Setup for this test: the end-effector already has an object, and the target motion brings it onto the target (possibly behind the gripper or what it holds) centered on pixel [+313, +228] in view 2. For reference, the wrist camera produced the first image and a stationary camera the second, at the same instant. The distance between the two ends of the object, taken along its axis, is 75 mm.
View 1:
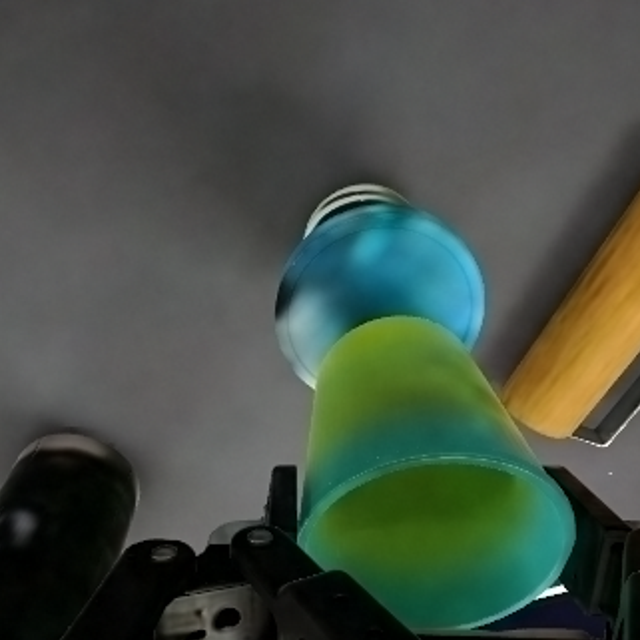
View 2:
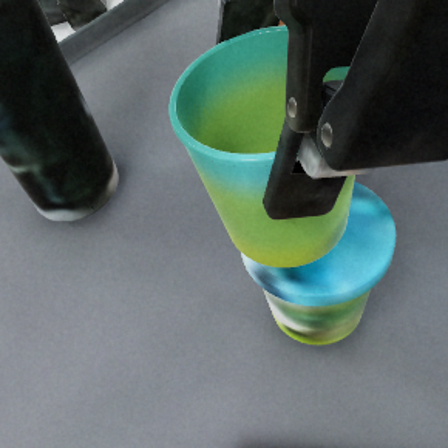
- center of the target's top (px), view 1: [378, 320]
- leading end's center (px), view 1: [392, 382]
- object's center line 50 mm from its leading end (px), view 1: [415, 486]
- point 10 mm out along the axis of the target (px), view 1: [381, 334]
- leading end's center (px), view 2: [286, 220]
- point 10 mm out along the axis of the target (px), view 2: [313, 216]
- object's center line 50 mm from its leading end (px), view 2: [273, 139]
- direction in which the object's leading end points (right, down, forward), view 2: [0.27, 0.57, 0.77]
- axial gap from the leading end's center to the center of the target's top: 18.1 mm
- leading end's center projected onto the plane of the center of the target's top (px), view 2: [288, 243]
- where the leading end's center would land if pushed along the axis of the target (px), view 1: [386, 355]
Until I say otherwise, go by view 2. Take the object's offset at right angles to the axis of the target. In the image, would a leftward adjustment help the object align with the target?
No
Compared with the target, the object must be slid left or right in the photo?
Right
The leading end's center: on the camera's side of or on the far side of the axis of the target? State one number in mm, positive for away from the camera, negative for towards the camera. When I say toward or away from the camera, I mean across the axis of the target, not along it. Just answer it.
-7.9
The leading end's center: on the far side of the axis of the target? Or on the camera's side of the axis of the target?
camera's side
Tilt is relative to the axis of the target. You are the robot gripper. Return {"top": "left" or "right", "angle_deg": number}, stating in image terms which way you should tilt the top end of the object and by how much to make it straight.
{"top": "right", "angle_deg": 2}
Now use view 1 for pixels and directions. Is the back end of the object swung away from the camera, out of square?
Yes
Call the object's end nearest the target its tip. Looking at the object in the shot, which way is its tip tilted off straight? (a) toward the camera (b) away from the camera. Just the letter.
a
